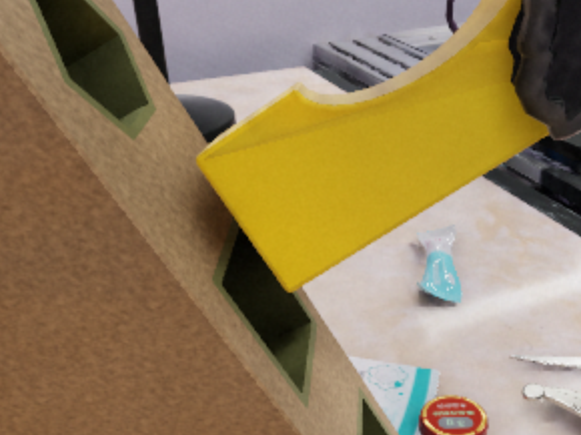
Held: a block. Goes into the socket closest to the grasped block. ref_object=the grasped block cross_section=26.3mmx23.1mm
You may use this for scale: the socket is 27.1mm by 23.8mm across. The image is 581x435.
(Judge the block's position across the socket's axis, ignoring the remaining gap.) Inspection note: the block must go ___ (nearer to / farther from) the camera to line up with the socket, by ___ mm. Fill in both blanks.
Farther from, 6.4 mm
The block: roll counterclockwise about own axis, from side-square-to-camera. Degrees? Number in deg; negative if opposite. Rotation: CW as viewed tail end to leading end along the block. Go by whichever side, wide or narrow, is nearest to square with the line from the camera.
7.9
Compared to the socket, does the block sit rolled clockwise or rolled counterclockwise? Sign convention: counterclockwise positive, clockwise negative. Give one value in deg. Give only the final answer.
-10.0
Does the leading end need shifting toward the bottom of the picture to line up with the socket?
yes
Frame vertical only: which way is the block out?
Toward the top
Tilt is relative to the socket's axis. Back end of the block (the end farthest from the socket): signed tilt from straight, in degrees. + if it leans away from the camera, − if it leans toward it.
8.5°
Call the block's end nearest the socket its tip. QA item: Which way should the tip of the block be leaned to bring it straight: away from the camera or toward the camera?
The tip should be leaned 8.5° away from the camera.
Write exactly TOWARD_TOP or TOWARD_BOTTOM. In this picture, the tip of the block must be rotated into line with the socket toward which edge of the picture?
TOWARD_TOP
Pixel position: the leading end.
(248, 214)
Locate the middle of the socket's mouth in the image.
(272, 305)
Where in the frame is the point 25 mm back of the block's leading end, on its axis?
(370, 135)
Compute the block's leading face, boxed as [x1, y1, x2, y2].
[192, 139, 292, 296]
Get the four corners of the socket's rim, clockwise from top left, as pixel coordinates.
(242, 218), (311, 321), (302, 394), (221, 284)
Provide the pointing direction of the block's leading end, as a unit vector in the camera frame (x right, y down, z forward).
[-0.85, 0.50, 0.18]
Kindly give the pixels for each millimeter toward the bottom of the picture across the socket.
5.3
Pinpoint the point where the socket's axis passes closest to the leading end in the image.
(299, 293)
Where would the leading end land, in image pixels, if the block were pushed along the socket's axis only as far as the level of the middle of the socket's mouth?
(220, 228)
